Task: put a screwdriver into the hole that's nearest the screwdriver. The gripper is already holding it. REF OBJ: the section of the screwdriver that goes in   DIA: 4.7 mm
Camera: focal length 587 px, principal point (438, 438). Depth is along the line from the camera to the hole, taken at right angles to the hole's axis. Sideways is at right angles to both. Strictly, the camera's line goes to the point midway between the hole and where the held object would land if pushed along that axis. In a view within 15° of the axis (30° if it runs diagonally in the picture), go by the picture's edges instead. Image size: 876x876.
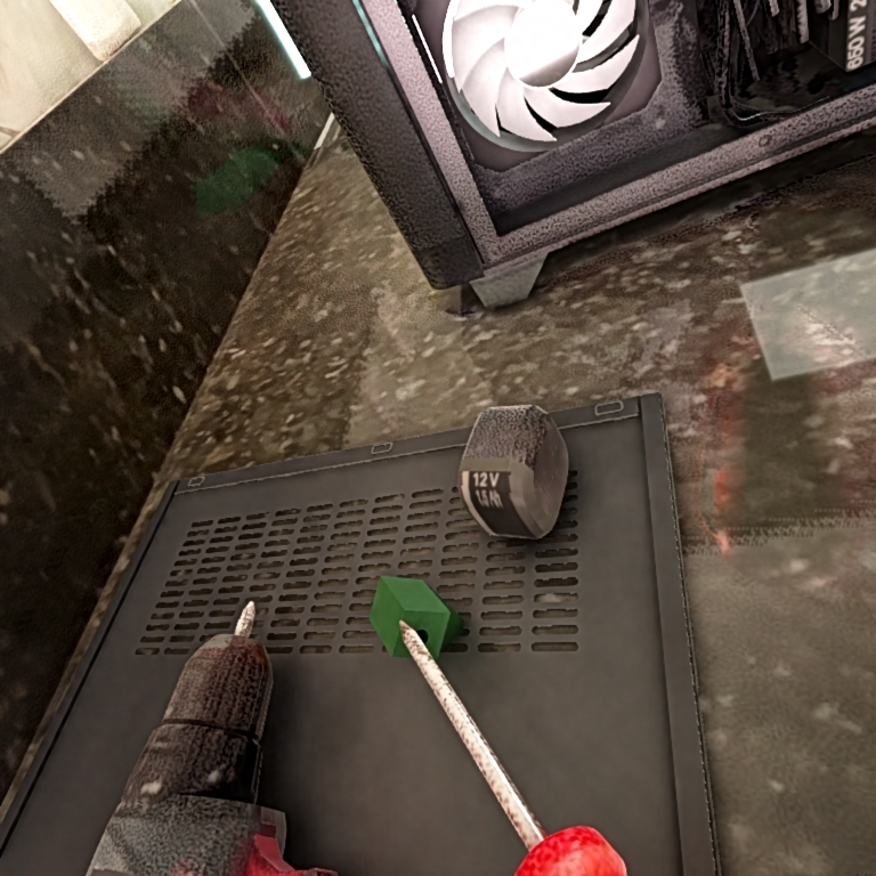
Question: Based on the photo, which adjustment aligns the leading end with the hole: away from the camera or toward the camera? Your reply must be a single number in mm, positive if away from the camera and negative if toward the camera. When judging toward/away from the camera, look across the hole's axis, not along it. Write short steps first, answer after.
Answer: Leading end at (400, 622), hole at (419, 638)
Gap along the axis ≈ 4.2 mm
Pushed straight in, it lands at (396, 616)
Its miss has a component of 31.5 px toward the camera
Scale that way ≈ 2.4 px/mm
Offset = 31.5 / 2.4 = 13.1 mm
Final answer: 13.1
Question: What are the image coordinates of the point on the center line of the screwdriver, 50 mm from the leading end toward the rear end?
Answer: (464, 726)
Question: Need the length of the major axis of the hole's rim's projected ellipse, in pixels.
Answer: 19 px
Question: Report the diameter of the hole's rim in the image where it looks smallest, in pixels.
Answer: 15 px
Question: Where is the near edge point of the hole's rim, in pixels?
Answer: (415, 631)
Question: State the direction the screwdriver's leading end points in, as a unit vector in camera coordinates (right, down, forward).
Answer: [-0.39, -0.27, 0.88]
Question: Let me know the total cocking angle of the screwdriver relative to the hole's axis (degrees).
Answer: 4 degrees
